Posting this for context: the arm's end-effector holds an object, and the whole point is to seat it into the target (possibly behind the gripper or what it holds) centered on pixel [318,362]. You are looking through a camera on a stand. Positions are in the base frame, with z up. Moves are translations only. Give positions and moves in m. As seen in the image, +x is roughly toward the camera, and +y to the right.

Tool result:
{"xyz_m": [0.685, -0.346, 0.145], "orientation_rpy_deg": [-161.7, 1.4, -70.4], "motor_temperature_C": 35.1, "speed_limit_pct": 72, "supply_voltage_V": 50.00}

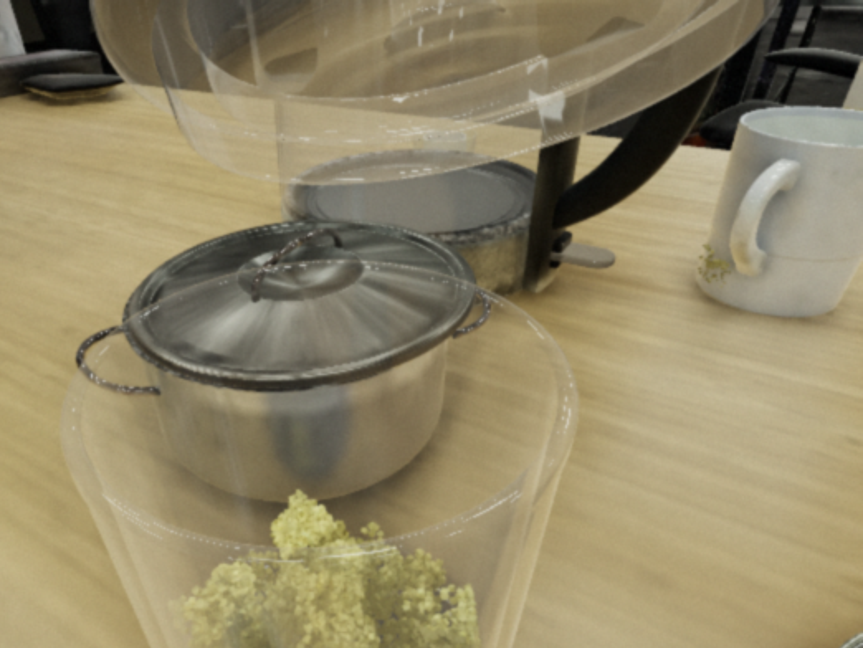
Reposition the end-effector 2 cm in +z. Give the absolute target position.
[0.685, -0.346, 0.165]
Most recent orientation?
[-161.7, 1.4, -70.4]
